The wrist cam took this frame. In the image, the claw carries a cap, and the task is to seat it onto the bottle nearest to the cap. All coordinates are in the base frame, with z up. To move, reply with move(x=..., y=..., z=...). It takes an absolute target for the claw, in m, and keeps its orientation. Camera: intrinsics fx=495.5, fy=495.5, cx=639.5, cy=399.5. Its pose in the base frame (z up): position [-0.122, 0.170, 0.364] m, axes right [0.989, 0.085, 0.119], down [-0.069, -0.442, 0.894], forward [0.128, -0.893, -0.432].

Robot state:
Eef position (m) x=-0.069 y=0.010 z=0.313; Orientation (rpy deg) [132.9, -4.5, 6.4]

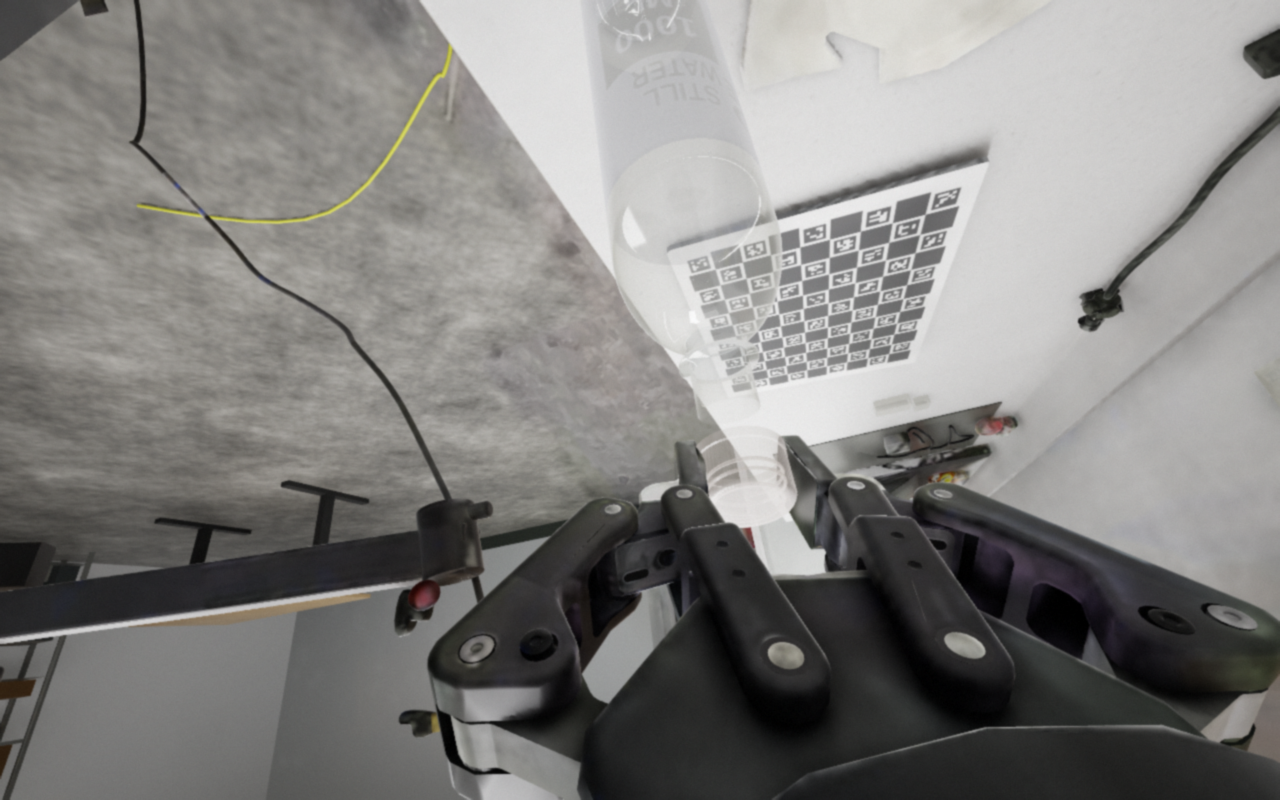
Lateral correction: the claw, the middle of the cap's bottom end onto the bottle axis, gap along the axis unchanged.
move(x=-0.065, y=0.000, z=0.313)
